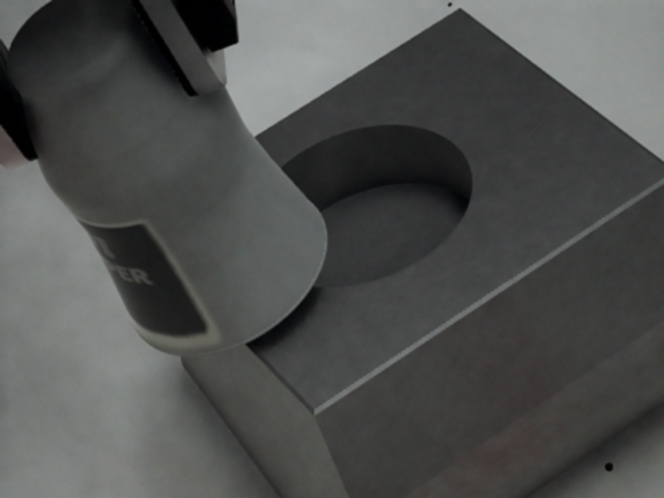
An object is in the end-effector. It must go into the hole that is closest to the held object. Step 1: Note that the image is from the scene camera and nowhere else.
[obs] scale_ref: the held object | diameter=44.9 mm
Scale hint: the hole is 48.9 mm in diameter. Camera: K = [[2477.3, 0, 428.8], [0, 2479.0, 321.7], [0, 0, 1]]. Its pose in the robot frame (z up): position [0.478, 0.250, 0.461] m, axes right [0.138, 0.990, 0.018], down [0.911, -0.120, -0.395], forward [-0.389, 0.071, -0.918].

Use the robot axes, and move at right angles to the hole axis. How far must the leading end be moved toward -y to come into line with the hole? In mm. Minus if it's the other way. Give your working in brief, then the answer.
Move to the right ≈ 30.7 mm, along [-0.23, 0.96, 0.13]
Move away from the viewer ≈ 9.6 mm, along [-0.89, -0.15, -0.43]
y: 30.7 × 0.96 + 9.6 × -0.15 = 28.0 mm
Answer: -28.0
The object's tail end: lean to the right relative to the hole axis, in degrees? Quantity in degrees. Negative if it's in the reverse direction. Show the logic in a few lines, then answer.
Leading end at (227, 270)
50 mm back along its center line: (117, 105)
If it were straight, that would be at (148, 88)
The difference has a component of 35.2 px to the left
At about 5.22 px/mm, that's 35.2 / 5.22 = 6.7 mm
Its tail end leans asin(6.7 / 50) = 8° that way, so its leading end points to the right
Answer: -8
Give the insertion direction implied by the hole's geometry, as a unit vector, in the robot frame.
[0.39, 0.21, -0.90]
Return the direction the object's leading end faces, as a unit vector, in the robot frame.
[0.34, 0.34, -0.88]
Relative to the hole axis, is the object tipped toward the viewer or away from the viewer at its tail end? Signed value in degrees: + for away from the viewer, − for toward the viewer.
-1
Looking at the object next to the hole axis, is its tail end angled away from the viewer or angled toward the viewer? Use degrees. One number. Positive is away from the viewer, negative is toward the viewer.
-1
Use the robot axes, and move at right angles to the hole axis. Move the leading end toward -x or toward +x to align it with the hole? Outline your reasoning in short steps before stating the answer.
Move to the right ≈ 30.7 mm, along [-0.23, 0.96, 0.13]
Move away from the viewer ≈ 9.6 mm, along [-0.89, -0.15, -0.43]
x: 30.7 × -0.23 + 9.6 × -0.89 = -15.6 mm
Answer: -x
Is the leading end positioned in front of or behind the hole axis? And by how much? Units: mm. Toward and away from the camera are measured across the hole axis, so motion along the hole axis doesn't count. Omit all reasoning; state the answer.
9.6 mm in front
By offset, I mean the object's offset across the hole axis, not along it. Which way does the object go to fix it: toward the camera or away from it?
Away from the camera, 9.6 mm.
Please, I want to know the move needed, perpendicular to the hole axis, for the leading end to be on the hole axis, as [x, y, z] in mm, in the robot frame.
[-15.5, 28.2, -0.1]
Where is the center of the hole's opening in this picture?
(359, 203)
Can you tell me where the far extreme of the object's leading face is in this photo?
(203, 204)
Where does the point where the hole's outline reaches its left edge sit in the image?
(251, 247)
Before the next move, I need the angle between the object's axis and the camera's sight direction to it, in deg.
50
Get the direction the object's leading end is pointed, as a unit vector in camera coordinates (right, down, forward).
[0.37, 0.62, 0.69]
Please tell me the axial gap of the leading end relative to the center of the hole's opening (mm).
4.7
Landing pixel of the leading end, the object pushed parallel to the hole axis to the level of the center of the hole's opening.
(234, 286)
